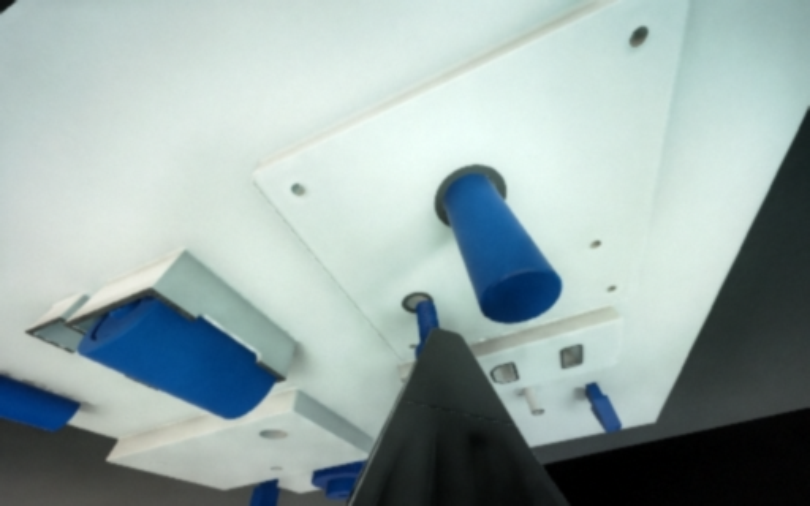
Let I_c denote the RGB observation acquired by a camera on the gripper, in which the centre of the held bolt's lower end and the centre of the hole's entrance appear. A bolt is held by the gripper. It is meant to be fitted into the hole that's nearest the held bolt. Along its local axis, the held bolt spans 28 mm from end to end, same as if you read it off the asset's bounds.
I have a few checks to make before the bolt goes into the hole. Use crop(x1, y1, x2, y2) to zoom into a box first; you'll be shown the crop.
crop(360, 240, 520, 400)
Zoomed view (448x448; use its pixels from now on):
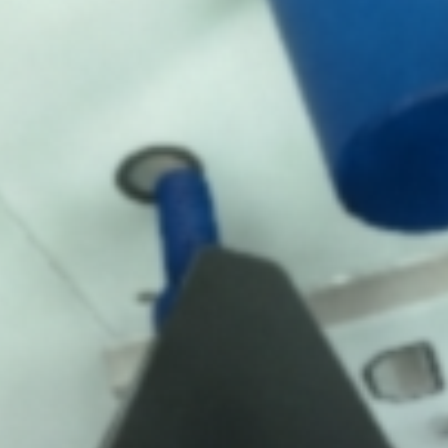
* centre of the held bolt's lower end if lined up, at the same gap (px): [160, 179]

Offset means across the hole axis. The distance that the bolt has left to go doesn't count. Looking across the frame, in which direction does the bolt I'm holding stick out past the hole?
To the right.

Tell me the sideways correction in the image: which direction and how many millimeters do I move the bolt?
Left, 3.0 mm
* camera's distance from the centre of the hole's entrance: 11.6 cm
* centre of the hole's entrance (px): [159, 176]
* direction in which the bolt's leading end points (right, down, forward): [-0.06, -0.58, 0.81]
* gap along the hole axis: 0.7 mm

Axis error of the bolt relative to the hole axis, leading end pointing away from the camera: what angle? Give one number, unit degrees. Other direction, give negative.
3
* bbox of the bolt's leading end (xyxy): [154, 167, 209, 205]
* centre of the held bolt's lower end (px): [181, 186]
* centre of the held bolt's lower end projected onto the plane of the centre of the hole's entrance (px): [181, 183]

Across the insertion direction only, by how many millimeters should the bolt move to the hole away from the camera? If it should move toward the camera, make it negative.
-2.3 mm

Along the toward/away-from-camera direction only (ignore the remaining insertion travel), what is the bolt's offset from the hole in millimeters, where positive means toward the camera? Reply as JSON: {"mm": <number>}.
{"mm": -2.3}
